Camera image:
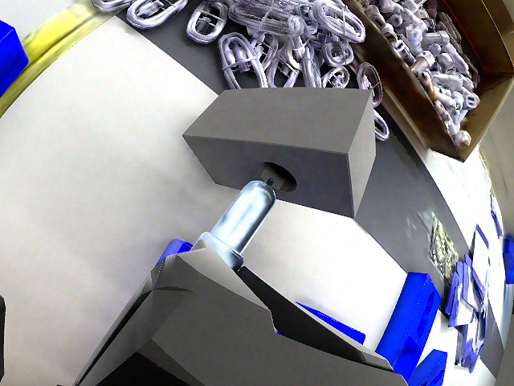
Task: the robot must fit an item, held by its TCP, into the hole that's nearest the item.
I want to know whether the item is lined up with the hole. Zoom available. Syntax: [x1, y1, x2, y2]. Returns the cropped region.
[160, 80, 340, 260]
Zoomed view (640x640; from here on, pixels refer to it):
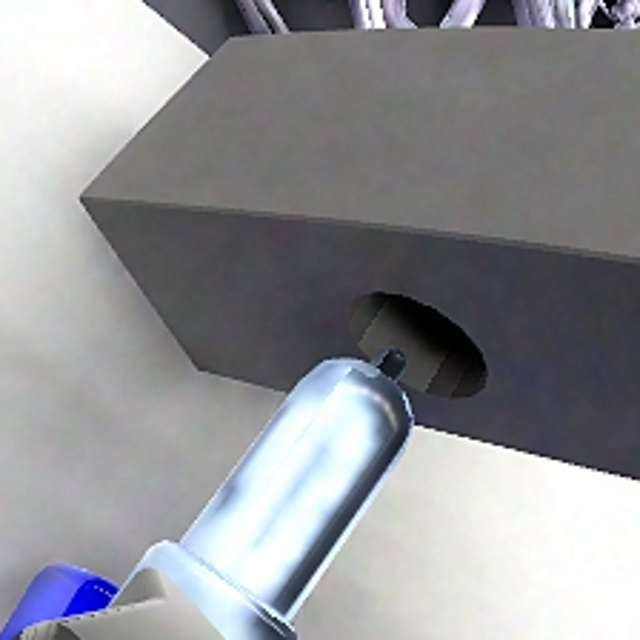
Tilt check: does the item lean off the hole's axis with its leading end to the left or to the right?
right
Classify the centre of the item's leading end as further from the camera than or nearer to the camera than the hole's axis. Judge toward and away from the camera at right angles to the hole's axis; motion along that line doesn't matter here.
nearer
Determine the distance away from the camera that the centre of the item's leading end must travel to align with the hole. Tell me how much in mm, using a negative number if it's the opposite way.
3
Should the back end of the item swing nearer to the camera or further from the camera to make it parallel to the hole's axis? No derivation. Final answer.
nearer
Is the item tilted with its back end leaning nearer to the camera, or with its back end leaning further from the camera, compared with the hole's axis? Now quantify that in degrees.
10° further
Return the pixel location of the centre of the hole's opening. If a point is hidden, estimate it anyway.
(415, 347)
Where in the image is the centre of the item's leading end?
(398, 350)
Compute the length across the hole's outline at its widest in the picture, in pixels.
159
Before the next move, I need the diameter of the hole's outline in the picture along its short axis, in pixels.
80
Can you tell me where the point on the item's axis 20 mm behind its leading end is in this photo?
(321, 459)
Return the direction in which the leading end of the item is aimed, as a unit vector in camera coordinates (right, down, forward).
[0.56, -0.78, 0.26]
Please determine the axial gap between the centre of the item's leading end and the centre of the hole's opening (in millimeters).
4
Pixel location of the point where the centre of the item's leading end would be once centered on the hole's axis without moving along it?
(404, 366)
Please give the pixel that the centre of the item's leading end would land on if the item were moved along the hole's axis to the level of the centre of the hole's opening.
(410, 331)
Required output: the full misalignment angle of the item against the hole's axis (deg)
10
